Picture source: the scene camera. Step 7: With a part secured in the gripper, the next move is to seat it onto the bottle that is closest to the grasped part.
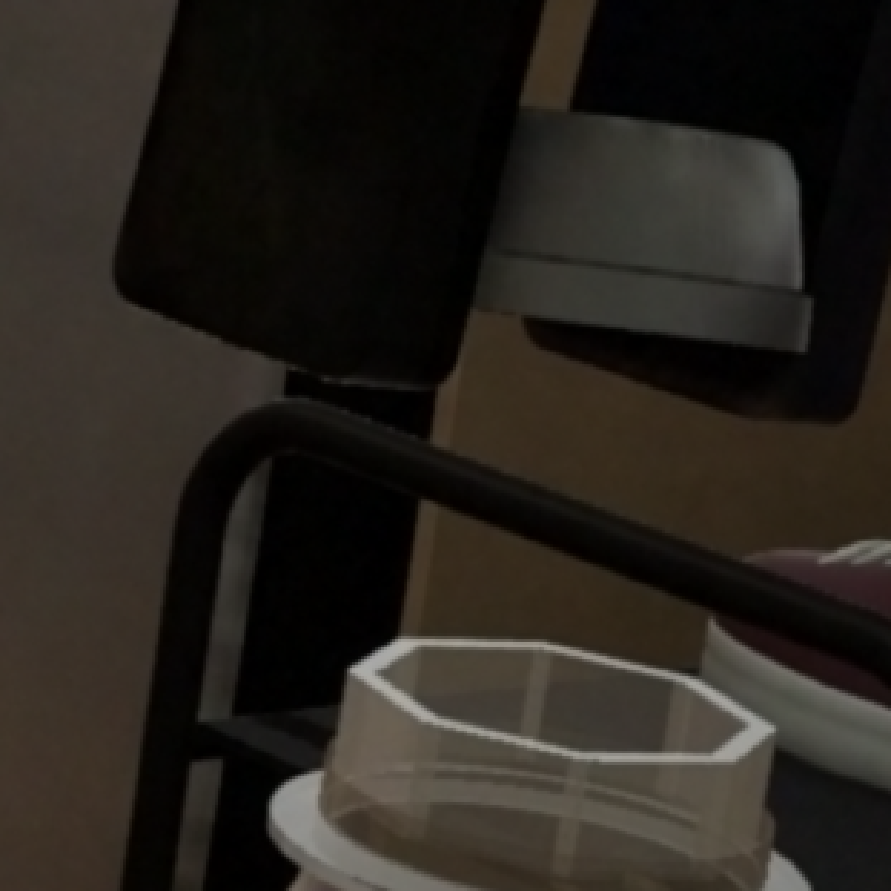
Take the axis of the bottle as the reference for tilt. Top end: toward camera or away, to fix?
toward
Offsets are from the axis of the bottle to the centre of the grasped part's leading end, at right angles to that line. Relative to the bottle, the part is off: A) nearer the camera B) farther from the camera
B
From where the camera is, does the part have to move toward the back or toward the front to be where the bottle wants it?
front
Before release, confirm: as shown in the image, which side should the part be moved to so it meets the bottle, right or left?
Right
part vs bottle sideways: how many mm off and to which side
4.6 mm, left
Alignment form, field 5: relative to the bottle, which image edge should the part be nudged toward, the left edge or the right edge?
Right edge
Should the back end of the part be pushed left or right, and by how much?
Right, 2°
